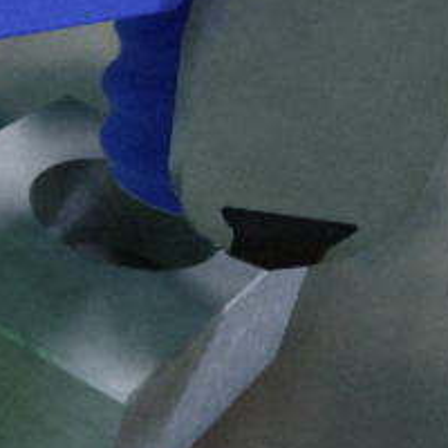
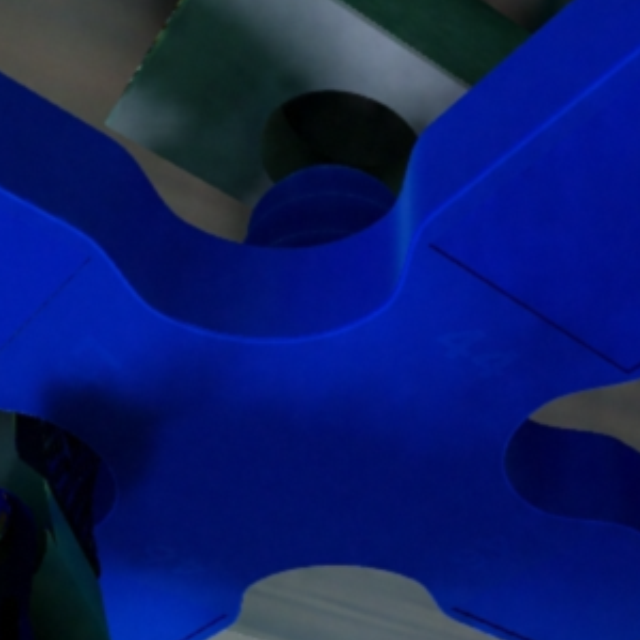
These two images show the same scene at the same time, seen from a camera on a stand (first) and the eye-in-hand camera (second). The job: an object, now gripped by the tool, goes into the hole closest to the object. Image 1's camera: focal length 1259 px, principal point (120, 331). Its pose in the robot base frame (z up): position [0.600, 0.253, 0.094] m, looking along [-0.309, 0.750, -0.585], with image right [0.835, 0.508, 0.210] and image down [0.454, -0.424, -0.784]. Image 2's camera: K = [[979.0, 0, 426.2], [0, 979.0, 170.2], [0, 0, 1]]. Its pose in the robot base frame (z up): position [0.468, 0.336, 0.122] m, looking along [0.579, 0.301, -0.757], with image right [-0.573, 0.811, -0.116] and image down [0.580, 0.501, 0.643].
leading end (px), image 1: (183, 187)
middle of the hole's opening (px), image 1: (129, 211)
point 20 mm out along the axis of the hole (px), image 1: (170, 48)
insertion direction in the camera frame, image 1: [-0.21, 0.78, 0.58]
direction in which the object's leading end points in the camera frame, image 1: [-0.20, 0.85, 0.48]
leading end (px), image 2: (334, 208)
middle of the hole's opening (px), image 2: (341, 159)
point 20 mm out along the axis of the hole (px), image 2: (311, 264)
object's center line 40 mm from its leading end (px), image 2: (310, 467)
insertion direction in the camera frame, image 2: [0.12, -0.64, 0.76]
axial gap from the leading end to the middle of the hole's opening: 4.4 mm
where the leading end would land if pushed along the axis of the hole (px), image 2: (340, 187)
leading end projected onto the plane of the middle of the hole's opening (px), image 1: (174, 220)

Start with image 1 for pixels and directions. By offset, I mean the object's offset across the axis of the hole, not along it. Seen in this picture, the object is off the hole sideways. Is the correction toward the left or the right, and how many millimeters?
Toward the left, 5.1 mm

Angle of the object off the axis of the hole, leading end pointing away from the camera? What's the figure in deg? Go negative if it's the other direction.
-7

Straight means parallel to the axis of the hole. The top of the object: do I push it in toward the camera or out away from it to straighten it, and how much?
In toward the camera, 7 degrees
